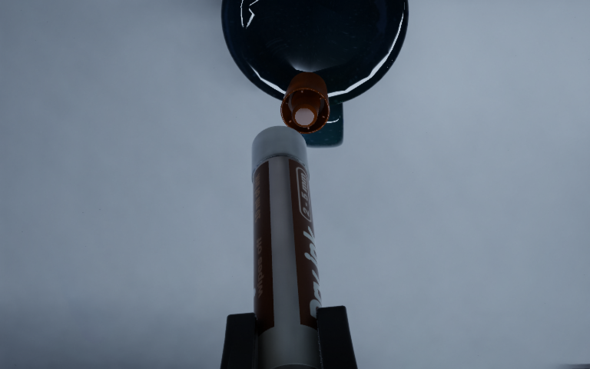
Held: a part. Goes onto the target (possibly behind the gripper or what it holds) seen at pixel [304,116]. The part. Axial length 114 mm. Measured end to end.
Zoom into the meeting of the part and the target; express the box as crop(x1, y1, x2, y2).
crop(240, 70, 390, 220)
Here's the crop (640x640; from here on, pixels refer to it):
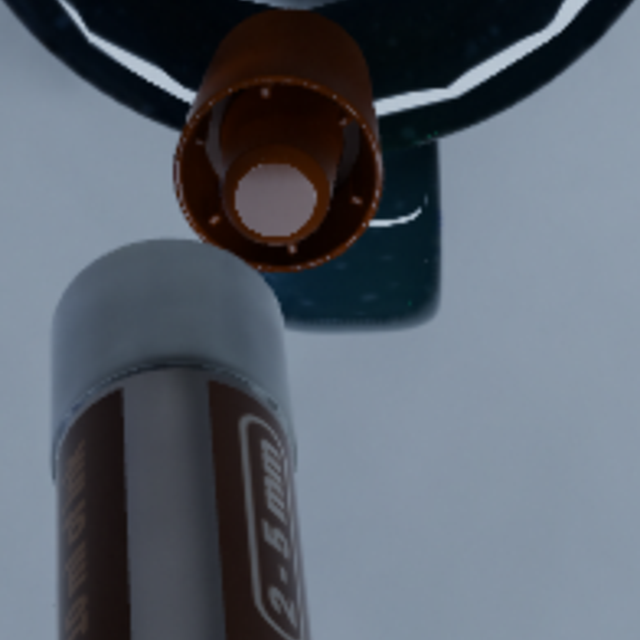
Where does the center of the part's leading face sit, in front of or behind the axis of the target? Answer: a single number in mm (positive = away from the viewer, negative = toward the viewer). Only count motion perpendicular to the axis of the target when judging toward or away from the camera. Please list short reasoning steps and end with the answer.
Leading end at [167, 333], target at [274, 200]
Gap along the axis ≈ 25.3 mm
Pushed straight on, it lands at [192, 208]
Its miss has a component of 22.0 px away from the viewer
Scale that way ≈ 11.11 px/mm
Offset = 22.0 / 11.11 = 2.0 mm
So: +2.0
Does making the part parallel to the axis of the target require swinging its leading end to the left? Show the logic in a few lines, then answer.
Leading end at [167, 333]
30 mm back along its center line: [181, 588]
If it were straight, that would be at [130, 518]
The difference has a component of 61.6 px to the right
At about 14.62 px/mm, that's 61.6 / 14.62 = 4.2 mm
Its back end leans asin(4.2 / 30) = 8° that way, so its leading end points to the left
So: No
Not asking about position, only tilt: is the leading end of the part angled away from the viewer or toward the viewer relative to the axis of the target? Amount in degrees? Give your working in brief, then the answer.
If it were straight, the part would be seen about 25° from end-on
It's seen about 36° from end-on
Its back end leans 36 - 25 = 11° away from the viewer, so its leading end points toward the viewer
So: 11° toward
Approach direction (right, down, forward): [0.06, -0.46, 0.89]
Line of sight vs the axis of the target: 22°
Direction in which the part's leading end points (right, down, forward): [-0.05, -0.62, 0.78]
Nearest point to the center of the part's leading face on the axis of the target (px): [257, 325]
